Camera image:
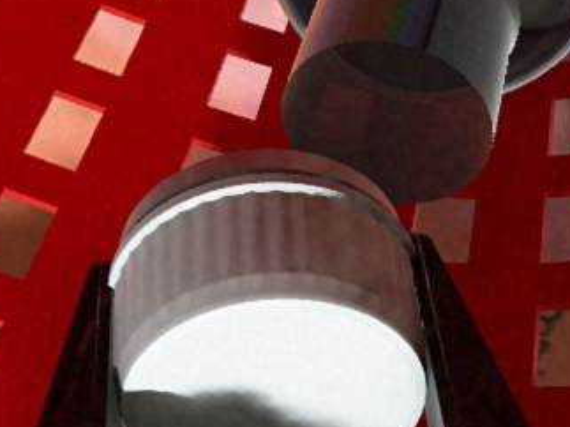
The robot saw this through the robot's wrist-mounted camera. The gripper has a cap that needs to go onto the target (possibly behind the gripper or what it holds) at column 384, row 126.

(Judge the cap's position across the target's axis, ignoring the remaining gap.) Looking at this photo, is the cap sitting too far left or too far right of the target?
It's sitting too far left.

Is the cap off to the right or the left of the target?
It's off to the left.

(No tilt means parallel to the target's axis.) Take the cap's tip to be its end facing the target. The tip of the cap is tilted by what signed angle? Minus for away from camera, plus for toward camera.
-5°

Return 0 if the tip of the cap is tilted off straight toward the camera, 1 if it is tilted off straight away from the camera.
1

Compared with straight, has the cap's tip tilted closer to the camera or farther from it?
Farther from the camera.

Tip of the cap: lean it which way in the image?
Right

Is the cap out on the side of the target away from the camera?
Yes
